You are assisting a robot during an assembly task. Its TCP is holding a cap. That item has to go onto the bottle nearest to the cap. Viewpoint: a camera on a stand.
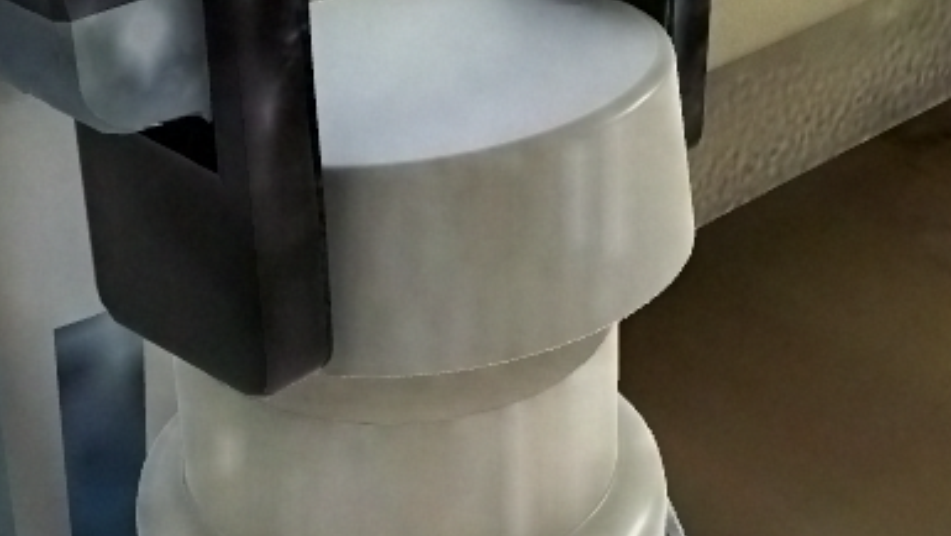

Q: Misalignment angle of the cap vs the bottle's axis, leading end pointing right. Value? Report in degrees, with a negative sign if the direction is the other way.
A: 7.1
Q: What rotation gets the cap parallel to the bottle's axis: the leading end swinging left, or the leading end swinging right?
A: Left
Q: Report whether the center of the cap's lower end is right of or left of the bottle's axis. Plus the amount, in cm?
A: 0.4 cm right
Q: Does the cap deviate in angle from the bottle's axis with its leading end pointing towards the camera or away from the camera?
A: Towards
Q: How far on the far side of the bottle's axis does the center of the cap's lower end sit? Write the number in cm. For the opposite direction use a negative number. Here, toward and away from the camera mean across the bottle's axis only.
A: -0.4
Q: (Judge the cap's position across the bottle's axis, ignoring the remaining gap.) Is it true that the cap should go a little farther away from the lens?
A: Yes
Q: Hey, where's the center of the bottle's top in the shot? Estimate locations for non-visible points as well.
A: (396,291)
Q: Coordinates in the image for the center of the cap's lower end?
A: (441,255)
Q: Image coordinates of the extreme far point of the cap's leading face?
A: (440,156)
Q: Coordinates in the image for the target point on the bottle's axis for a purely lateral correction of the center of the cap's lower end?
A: (394,233)
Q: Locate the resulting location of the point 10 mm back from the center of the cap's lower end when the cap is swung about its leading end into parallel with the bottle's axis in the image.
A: (439,159)
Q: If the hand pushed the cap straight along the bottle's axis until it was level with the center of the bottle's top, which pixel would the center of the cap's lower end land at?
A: (442,313)
